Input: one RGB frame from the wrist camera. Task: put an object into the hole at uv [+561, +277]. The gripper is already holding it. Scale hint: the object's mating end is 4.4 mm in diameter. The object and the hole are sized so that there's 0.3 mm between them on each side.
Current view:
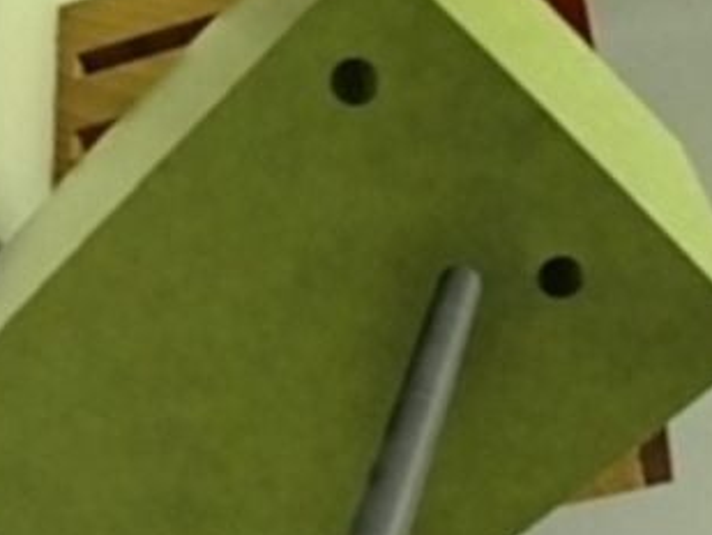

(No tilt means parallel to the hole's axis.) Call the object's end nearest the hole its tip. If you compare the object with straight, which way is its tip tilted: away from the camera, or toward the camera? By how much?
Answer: Away from the camera, 3 degrees
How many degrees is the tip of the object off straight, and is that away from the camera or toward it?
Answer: 3°, away from the camera
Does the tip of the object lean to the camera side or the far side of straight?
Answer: It leans to the far side, by 3°.
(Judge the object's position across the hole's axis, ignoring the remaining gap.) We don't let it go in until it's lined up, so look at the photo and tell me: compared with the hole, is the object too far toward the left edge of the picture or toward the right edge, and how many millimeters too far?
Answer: Toward the left edge, 10 mm
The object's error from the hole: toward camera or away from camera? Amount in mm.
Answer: Toward camera, 3 mm.
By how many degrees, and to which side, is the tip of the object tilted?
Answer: 9° to the right
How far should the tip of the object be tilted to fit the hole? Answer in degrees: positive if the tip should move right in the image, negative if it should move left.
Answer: -9°
